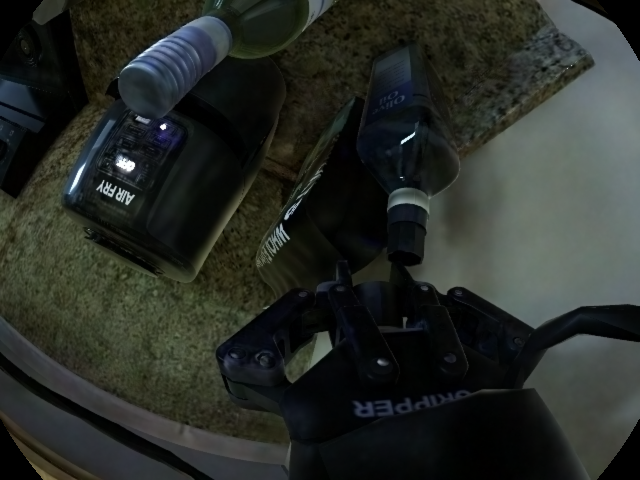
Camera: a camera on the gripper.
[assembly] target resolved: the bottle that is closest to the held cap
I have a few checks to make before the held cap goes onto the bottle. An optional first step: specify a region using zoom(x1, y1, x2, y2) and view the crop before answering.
zoom(310, 210, 470, 370)
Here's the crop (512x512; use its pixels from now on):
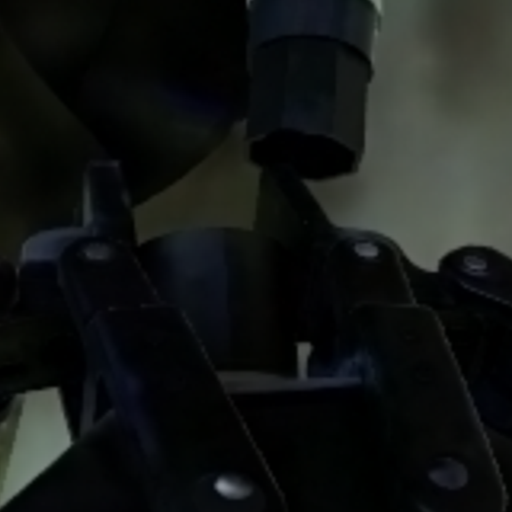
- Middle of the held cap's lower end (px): [204, 263]
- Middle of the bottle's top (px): [302, 157]
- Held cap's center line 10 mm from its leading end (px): [207, 312]
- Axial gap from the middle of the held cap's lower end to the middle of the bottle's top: 27 mm
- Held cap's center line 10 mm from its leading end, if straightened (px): [196, 313]
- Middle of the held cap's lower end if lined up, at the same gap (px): [288, 282]
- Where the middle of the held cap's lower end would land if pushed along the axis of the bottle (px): [223, 136]
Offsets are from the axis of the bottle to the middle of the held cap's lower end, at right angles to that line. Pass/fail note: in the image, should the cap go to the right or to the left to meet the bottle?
To the right
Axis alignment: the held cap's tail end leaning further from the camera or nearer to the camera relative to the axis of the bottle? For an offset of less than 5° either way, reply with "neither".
Nearer
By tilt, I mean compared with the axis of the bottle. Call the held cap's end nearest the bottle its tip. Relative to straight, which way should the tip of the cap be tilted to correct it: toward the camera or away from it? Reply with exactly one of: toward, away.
toward
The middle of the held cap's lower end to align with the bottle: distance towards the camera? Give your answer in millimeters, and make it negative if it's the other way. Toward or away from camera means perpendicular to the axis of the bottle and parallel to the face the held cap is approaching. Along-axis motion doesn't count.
-6
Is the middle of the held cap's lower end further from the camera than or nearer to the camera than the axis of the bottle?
Nearer
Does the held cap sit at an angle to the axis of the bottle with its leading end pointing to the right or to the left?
Left
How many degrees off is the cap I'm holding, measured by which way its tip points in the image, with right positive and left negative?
-12°
